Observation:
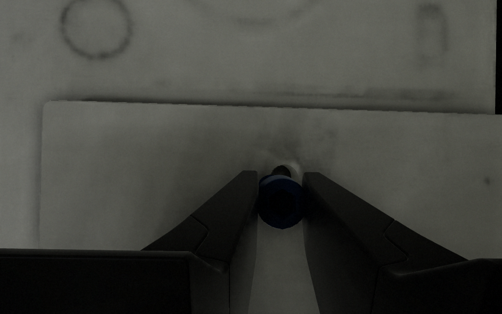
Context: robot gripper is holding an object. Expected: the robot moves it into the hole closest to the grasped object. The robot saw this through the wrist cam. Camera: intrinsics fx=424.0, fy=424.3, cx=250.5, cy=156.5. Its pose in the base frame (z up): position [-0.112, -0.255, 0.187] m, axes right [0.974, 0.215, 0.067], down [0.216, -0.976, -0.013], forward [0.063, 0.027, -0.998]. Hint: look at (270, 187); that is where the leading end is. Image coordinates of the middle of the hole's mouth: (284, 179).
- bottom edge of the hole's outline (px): (284, 193)
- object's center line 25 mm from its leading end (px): (280, 201)
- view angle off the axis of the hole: 9 degrees
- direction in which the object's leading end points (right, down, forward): [-0.06, -0.07, 1.00]
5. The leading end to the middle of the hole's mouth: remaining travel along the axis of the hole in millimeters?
Can't tell exactly when looking along the axis: probably 0 to 8 mm. A side view would help.
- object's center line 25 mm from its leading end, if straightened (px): (281, 193)
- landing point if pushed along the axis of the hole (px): (269, 187)
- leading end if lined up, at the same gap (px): (285, 179)
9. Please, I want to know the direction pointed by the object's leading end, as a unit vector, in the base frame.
[-0.01, 0.09, -1.00]
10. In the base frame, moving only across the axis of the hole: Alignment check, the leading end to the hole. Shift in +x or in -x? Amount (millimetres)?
+x, 3.9 mm
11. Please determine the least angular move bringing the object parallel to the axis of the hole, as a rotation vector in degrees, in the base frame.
[-5, -1, 0]
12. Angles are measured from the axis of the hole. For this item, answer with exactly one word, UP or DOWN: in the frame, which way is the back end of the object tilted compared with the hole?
DOWN
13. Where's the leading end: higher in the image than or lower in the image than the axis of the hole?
lower
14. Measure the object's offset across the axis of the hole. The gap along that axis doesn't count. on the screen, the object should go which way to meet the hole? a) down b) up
b
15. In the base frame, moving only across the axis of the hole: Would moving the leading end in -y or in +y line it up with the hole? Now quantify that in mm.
+y, 3.4 mm
